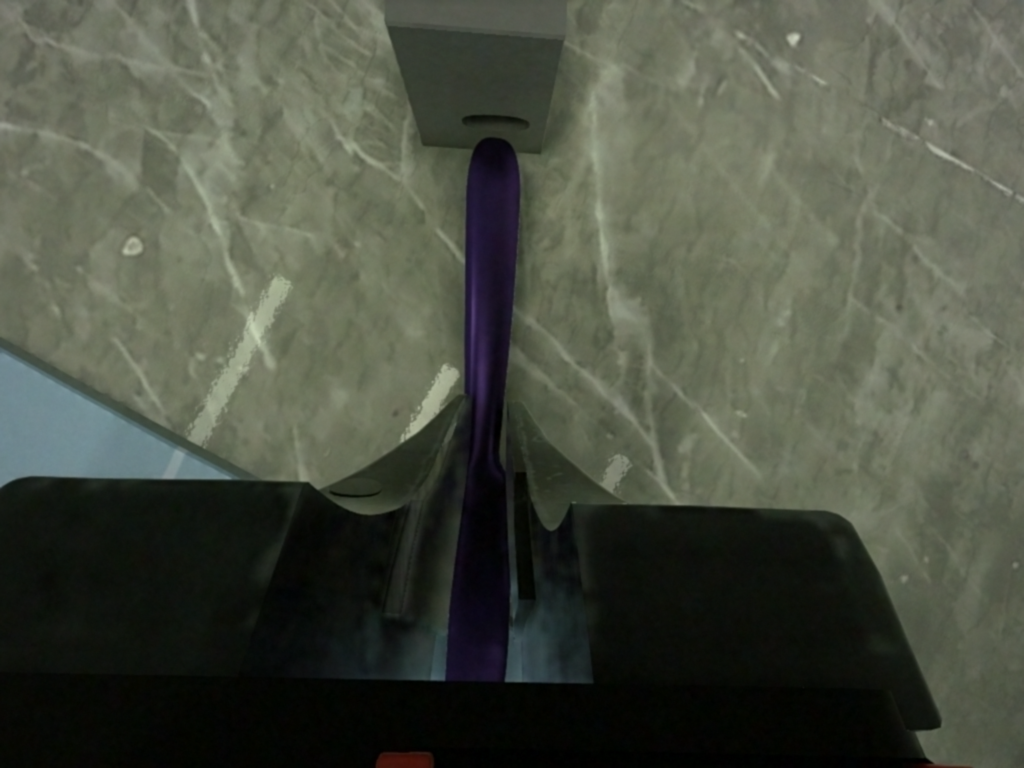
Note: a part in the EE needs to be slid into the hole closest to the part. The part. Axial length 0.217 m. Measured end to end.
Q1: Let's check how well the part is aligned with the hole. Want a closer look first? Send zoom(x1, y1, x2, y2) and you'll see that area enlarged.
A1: zoom(280, 0, 600, 320)
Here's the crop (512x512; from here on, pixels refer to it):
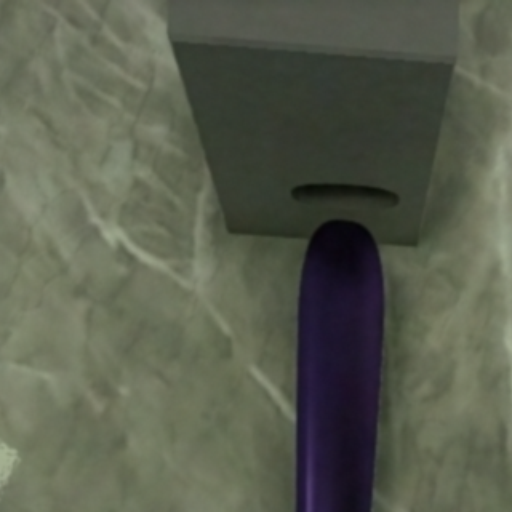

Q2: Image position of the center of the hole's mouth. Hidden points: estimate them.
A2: [345, 197]

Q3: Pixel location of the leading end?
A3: [343, 222]

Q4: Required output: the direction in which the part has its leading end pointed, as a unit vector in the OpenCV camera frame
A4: [0.04, -1.00, 0.03]

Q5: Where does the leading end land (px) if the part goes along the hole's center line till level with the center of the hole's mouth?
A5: [345, 184]

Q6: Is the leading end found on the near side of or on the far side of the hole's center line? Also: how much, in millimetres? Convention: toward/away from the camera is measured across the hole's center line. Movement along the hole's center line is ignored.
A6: Near side, 4.5 mm

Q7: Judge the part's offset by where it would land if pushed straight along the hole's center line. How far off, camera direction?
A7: 4.5 mm too close to the camera.

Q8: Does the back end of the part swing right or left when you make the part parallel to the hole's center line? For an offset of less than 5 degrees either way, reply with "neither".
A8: neither

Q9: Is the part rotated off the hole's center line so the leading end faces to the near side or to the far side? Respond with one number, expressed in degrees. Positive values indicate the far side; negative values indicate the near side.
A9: 1.6
